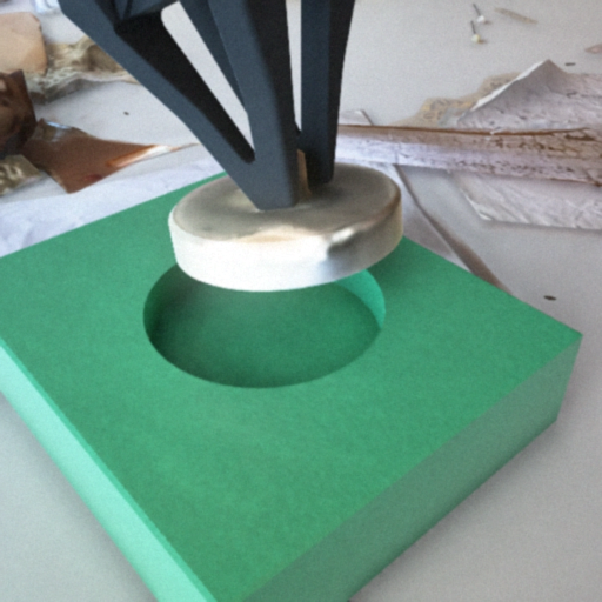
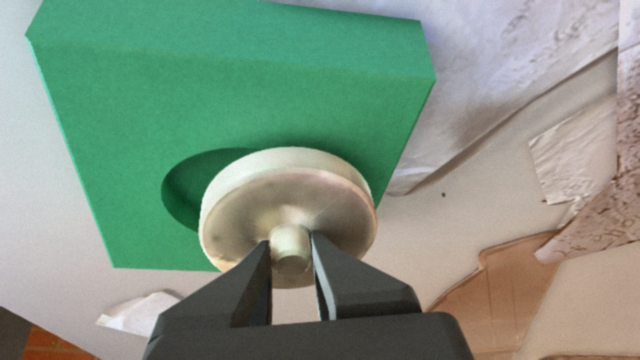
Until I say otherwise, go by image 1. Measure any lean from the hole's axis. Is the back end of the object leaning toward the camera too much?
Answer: No

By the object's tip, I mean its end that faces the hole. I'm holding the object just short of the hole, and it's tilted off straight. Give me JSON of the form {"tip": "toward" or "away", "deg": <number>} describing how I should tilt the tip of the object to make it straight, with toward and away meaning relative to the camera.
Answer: {"tip": "away", "deg": 10}

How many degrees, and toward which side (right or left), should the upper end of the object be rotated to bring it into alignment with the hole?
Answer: 6° to the right

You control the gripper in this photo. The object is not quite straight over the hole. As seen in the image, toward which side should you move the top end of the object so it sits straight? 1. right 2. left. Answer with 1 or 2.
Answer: 1

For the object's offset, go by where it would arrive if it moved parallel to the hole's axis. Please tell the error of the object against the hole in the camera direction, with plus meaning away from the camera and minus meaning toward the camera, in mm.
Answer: +17.7 mm

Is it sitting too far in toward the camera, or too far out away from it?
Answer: Too far out away from it

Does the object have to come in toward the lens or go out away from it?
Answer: in

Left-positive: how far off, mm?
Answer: -7.9 mm

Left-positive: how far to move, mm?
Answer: 7.9 mm

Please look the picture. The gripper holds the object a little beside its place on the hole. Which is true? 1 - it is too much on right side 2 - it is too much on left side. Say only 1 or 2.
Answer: 1
